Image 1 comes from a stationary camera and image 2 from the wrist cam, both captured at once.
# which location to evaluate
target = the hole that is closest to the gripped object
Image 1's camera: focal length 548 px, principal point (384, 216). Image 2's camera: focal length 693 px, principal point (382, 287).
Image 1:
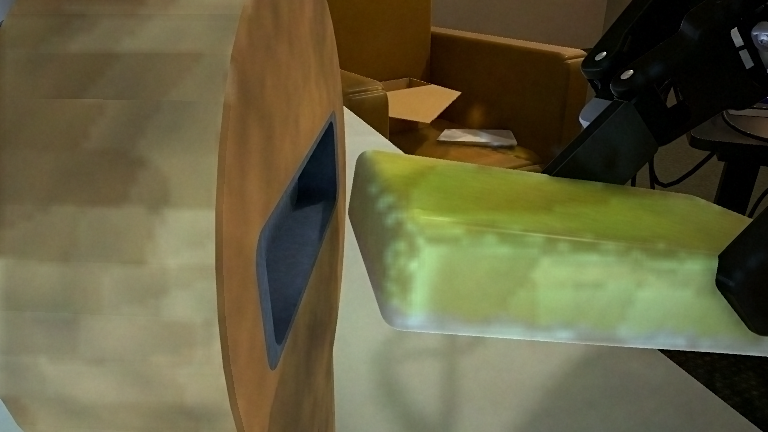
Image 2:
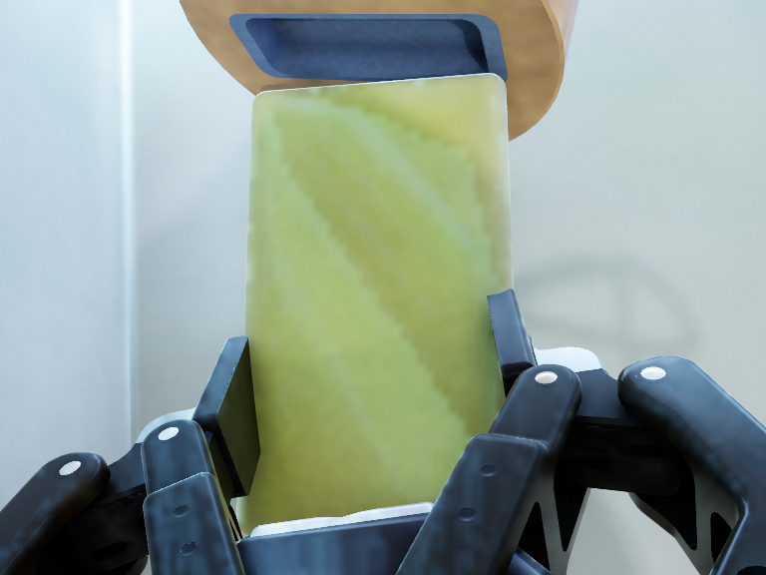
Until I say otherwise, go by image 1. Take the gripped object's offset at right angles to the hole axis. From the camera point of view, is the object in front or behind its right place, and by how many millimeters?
Behind, 8 mm

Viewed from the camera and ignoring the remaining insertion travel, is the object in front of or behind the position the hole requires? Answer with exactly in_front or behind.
behind

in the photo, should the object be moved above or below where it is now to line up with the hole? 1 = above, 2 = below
1
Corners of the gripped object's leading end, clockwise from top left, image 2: (253, 87), (500, 67), (500, 104), (277, 120)
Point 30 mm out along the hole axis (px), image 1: (445, 216)

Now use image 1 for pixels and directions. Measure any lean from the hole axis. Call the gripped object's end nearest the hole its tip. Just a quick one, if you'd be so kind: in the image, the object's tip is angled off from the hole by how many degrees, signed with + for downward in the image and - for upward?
-5°

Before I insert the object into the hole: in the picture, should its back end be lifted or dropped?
Lifted
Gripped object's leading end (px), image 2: (380, 96)
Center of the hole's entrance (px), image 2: (364, 49)
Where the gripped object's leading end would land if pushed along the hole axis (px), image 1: (317, 218)
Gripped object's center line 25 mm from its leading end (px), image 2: (380, 183)

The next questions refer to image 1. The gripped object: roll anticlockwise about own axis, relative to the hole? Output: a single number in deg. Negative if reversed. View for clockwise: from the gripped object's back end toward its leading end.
-9

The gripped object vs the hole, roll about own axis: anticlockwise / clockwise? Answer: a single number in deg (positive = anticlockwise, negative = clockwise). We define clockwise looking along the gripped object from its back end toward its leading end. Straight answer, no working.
-9
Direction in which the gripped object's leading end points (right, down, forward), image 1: [-0.97, -0.11, -0.21]
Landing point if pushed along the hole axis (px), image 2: (391, 62)
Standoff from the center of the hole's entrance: 11 mm
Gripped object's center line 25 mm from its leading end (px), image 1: (464, 231)
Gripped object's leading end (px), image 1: (365, 220)

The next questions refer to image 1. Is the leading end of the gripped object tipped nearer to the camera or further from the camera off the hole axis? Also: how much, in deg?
17° nearer

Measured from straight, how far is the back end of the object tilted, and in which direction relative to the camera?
17°, away from the camera
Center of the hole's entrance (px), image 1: (310, 212)
